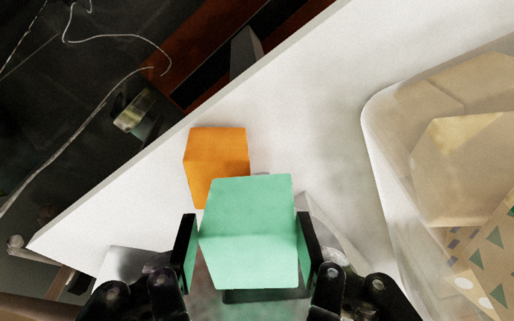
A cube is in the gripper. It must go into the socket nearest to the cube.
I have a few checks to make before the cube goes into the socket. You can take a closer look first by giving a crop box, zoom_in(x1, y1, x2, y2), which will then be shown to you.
zoom_in(180, 110, 380, 310)
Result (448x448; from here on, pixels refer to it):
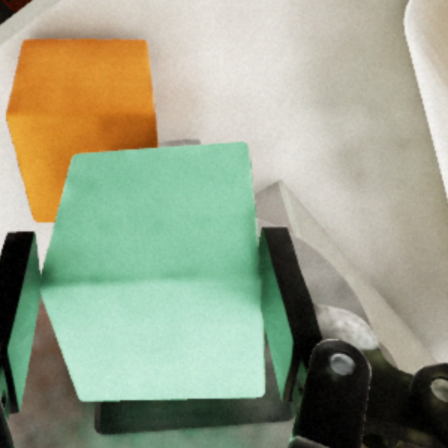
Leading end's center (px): (173, 325)
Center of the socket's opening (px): (189, 341)
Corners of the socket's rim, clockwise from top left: (102, 278), (266, 266), (298, 420), (92, 436)
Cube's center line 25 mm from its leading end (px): (163, 281)
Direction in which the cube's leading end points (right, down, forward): [0.14, 0.79, 0.60]
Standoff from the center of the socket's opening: 5.3 mm
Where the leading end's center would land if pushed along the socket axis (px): (174, 333)
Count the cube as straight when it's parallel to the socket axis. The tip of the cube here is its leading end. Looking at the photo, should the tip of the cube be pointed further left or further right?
It should be pointed further left.
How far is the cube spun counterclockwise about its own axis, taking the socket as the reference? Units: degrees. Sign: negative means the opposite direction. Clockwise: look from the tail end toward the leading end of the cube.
-5
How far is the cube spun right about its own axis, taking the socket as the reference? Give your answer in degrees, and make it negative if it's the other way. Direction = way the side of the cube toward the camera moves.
-5
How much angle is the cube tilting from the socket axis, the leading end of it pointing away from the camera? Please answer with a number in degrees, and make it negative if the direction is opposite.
-1
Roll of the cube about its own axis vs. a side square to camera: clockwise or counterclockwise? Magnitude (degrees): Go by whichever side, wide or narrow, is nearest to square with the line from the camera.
14 degrees clockwise
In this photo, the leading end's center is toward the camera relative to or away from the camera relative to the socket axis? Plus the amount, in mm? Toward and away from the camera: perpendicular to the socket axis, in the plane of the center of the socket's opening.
3.6 mm away
